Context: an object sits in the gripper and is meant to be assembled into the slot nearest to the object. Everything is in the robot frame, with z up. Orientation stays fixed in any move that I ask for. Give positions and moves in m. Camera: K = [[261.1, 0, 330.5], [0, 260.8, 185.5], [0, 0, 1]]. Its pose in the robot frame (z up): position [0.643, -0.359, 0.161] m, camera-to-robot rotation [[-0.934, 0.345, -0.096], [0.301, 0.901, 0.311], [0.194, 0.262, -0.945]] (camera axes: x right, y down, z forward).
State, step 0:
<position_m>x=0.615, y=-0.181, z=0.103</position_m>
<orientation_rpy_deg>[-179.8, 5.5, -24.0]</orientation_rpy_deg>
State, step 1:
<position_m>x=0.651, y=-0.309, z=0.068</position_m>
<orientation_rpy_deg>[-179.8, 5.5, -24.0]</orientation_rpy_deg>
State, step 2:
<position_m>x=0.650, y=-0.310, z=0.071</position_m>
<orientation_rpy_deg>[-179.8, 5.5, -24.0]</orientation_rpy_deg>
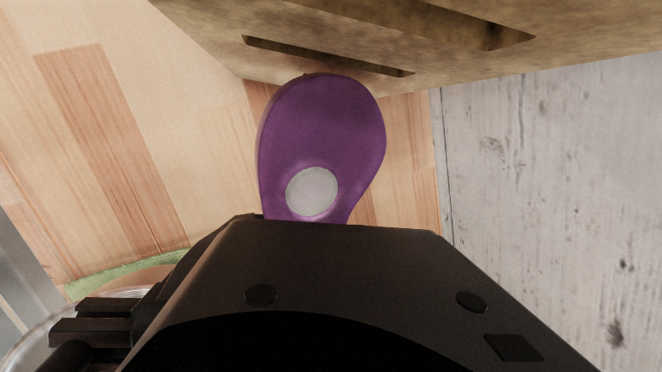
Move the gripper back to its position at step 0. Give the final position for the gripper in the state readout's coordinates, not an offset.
x=0.615, y=-0.181, z=0.103

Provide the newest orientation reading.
[-179.8, 5.5, -24.0]

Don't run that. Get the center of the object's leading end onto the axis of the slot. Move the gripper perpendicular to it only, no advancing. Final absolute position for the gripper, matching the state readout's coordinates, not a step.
x=0.651, y=-0.311, z=0.078
